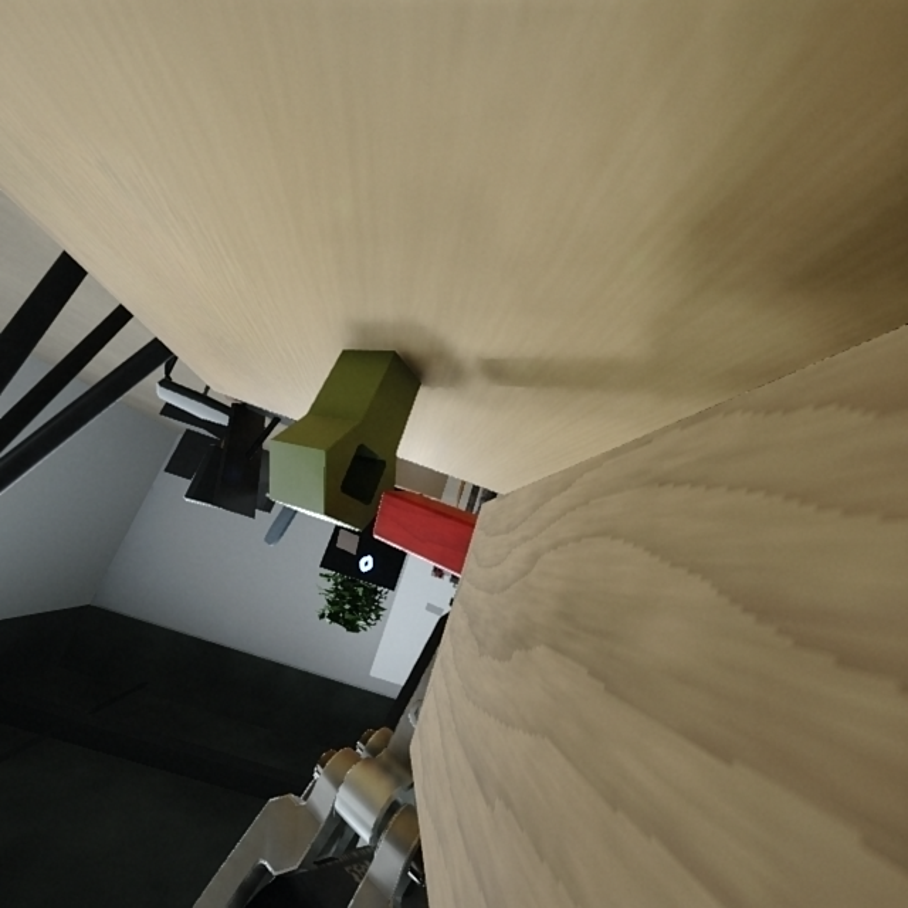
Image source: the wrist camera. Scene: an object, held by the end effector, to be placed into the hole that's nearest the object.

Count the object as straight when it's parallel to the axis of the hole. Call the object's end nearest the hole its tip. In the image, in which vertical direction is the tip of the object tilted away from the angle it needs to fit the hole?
Up
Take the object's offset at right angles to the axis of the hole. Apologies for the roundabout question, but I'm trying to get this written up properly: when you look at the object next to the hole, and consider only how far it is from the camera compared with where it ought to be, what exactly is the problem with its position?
It's too far from the camera
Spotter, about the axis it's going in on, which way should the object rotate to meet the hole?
Clockwise
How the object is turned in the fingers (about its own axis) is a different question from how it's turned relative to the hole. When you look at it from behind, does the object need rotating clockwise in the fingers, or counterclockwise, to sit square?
clockwise
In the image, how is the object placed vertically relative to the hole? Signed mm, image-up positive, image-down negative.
-11.4 mm
